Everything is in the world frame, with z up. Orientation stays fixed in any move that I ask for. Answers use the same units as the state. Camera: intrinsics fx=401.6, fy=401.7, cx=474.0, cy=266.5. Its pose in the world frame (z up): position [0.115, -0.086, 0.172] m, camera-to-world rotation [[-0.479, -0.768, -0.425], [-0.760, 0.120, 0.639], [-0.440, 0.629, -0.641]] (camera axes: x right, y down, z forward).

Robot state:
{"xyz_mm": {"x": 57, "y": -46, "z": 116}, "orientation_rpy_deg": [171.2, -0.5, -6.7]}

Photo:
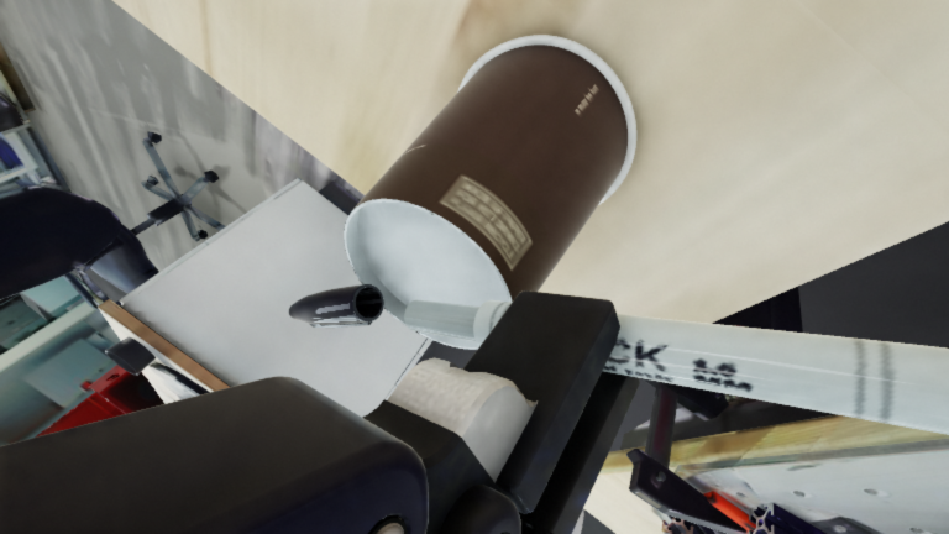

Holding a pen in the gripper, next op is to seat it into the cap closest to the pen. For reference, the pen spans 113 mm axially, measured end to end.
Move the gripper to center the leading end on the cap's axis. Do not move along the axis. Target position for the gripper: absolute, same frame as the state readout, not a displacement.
{"x": 60, "y": -46, "z": 111}
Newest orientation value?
[171.2, -0.5, -6.7]
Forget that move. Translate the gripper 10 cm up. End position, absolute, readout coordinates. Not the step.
{"x": 57, "y": -46, "z": 216}
